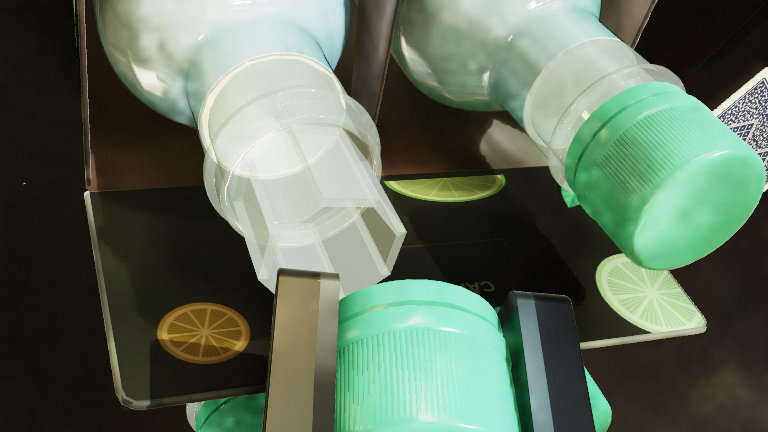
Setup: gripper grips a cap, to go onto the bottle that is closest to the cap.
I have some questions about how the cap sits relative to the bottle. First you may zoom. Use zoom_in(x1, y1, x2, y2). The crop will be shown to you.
zoom_in(200, 42, 590, 432)
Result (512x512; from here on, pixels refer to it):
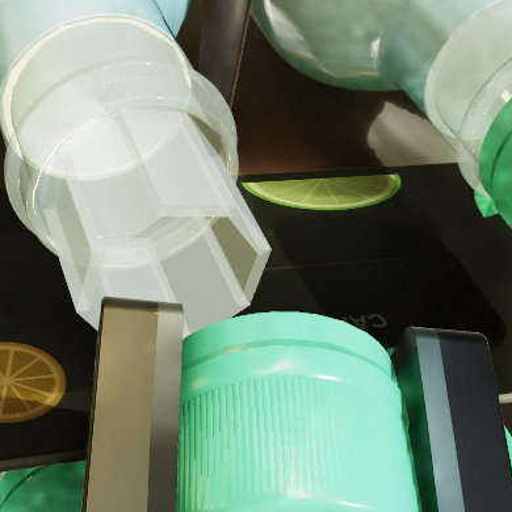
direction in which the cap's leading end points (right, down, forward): [-0.05, -0.72, 0.69]
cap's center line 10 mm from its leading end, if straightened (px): (311, 468)
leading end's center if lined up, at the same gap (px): (206, 351)
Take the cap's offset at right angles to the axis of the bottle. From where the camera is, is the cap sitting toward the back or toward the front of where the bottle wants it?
back
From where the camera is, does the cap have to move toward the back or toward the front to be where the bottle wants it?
front
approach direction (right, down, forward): [-0.34, -0.64, 0.69]
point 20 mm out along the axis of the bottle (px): (244, 437)
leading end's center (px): (272, 388)
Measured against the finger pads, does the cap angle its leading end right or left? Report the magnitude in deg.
left, 1 degree
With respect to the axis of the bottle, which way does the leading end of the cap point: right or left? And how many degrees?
right, 17 degrees
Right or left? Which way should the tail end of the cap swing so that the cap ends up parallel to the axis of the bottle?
right
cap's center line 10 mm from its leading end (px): (279, 477)
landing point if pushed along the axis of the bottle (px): (239, 319)
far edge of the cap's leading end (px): (298, 450)
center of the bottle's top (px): (175, 280)
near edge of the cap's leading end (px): (241, 314)
